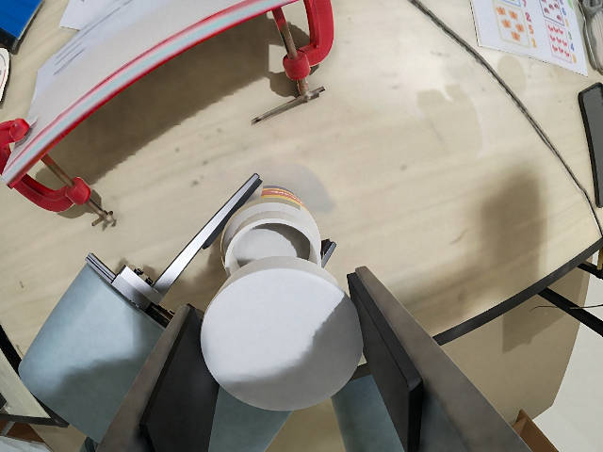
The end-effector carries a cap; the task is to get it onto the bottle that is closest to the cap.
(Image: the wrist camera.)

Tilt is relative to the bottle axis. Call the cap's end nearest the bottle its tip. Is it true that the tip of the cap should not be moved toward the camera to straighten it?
No

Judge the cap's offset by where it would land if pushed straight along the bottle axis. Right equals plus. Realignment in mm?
-2.2 mm

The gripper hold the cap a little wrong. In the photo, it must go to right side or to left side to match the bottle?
Left side

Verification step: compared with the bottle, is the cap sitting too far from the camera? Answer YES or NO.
YES

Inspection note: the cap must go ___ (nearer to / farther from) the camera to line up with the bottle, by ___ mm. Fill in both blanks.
Nearer to, 8.6 mm

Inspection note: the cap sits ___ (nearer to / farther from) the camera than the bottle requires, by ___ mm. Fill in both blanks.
Farther from, 8.6 mm
